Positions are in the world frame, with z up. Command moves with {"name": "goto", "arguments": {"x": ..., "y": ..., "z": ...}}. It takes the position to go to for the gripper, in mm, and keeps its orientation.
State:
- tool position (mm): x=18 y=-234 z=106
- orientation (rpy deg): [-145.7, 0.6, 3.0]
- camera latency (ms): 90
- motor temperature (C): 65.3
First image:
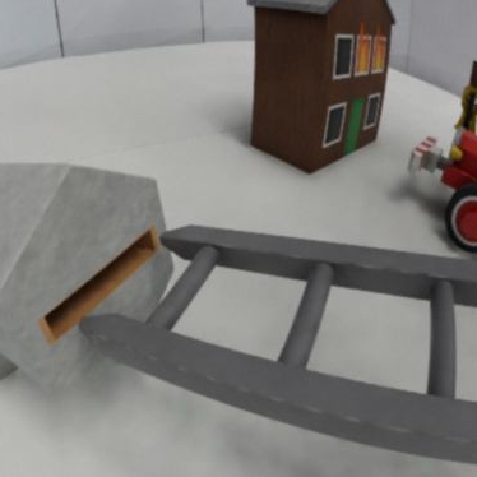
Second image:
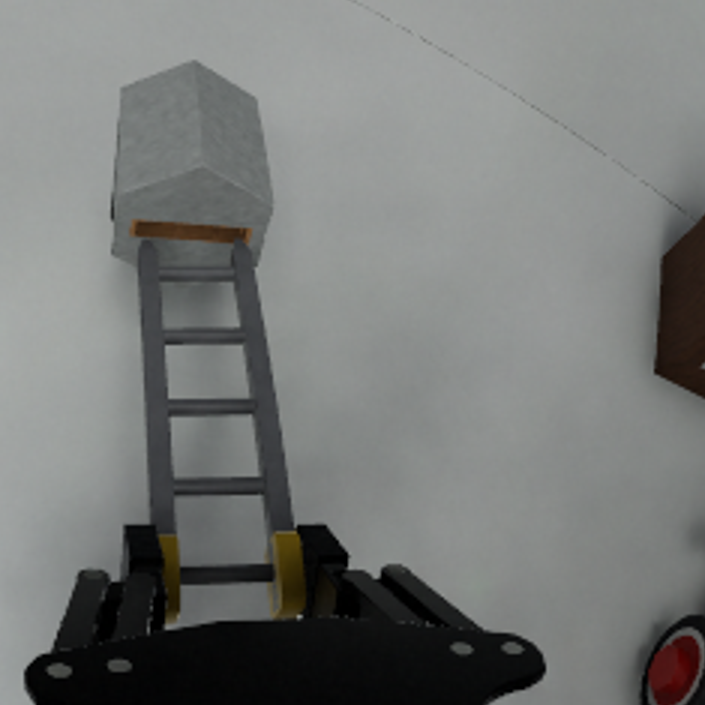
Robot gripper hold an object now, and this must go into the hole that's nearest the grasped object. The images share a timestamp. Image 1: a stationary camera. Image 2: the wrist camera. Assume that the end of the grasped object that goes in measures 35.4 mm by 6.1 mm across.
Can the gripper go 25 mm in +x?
{"name": "goto", "arguments": {"x": 43, "y": -234, "z": 106}}
